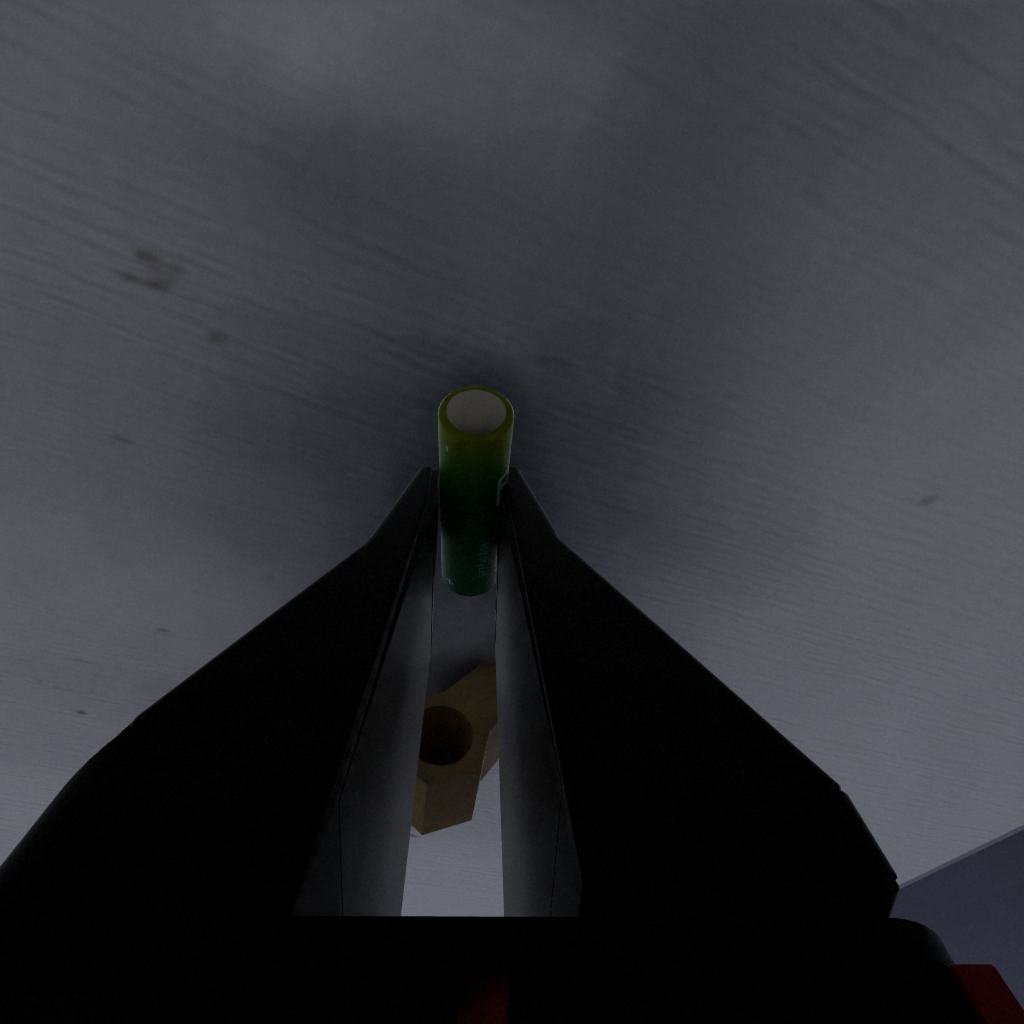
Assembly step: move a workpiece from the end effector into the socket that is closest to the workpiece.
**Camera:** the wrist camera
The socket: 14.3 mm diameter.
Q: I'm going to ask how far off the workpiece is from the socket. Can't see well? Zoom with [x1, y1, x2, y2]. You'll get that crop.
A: [130, 300, 700, 870]
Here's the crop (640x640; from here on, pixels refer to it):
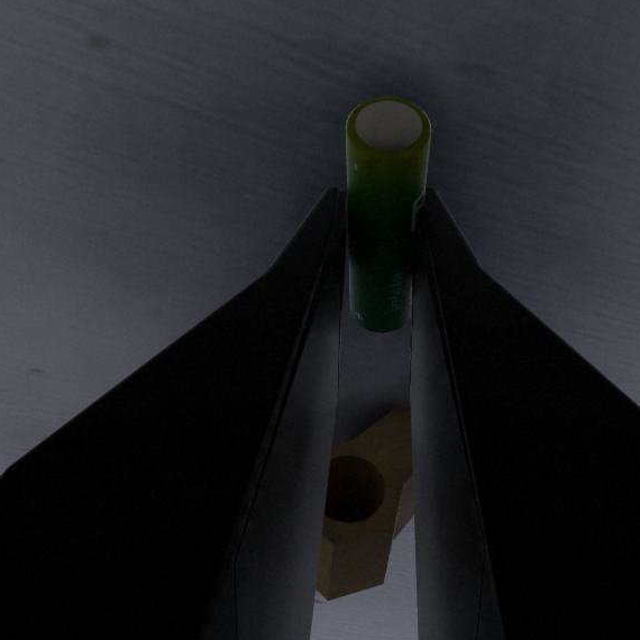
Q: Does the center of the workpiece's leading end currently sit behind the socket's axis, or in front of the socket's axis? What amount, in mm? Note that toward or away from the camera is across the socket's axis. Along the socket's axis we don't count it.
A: 7 mm behind
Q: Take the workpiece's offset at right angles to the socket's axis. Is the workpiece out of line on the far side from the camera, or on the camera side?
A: On the far side from the camera, 7 mm.
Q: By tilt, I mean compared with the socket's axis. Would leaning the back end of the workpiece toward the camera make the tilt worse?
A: Yes
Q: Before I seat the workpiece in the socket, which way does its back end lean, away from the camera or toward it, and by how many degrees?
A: Toward the camera, by 12 degrees.
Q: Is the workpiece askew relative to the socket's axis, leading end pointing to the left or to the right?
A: right
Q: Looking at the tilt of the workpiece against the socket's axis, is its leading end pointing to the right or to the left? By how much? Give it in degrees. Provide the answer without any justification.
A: 3° right
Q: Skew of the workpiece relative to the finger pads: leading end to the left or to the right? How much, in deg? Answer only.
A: 0°
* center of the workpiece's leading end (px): (381, 310)
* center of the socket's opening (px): (348, 488)
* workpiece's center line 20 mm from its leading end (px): (384, 240)
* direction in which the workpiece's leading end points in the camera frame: [-0.07, 0.57, 0.82]
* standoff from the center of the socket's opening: 45 mm
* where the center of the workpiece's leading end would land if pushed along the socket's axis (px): (362, 459)
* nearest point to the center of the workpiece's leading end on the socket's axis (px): (365, 340)
